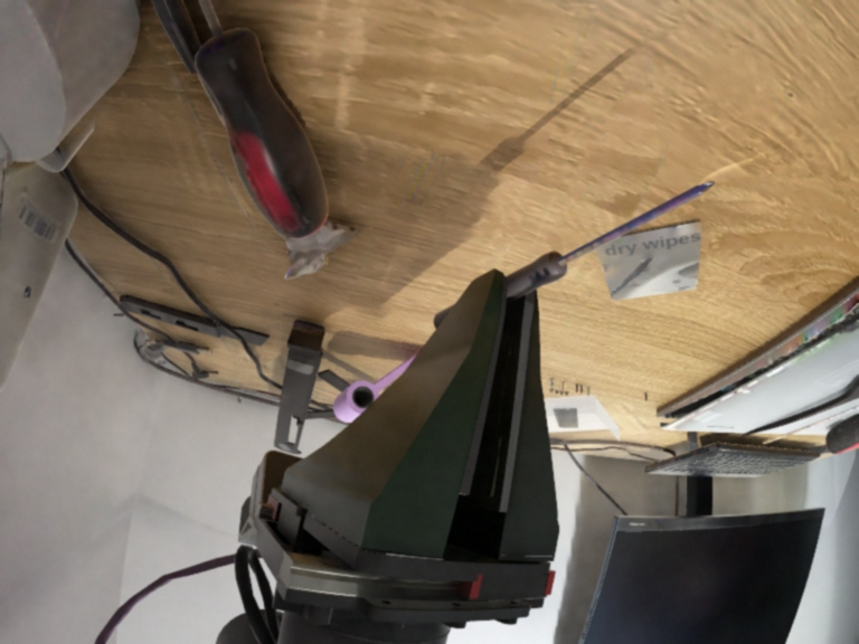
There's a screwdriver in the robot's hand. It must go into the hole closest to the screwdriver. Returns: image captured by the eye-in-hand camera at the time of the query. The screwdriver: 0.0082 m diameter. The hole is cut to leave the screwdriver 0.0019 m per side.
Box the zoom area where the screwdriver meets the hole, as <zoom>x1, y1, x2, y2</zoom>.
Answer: <zoom>330, 280, 500, 450</zoom>
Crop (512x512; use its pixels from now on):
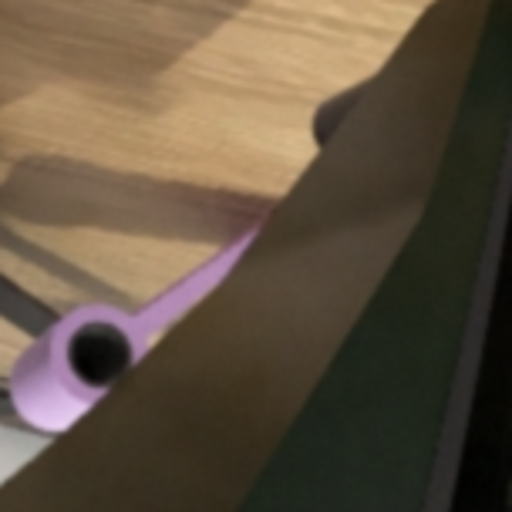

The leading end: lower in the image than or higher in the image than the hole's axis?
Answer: Higher

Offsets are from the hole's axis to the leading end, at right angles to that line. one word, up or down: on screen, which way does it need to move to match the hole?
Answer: down

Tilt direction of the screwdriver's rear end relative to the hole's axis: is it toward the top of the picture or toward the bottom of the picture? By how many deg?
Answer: Unclear from this view: probably between 7° up and 54° down. A closer look or another angle would help.
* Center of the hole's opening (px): (100, 354)
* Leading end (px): (336, 132)
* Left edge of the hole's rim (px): (72, 351)
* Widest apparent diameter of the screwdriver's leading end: 68 px
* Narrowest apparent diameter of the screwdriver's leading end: 53 px
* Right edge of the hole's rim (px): (127, 357)
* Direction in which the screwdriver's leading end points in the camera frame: [-0.53, 0.28, 0.80]
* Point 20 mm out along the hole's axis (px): (128, 336)
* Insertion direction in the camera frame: [-0.42, 0.34, 0.84]
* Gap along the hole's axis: 127.3 mm
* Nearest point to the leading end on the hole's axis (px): (389, 159)
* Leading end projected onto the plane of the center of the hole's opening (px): (67, 340)
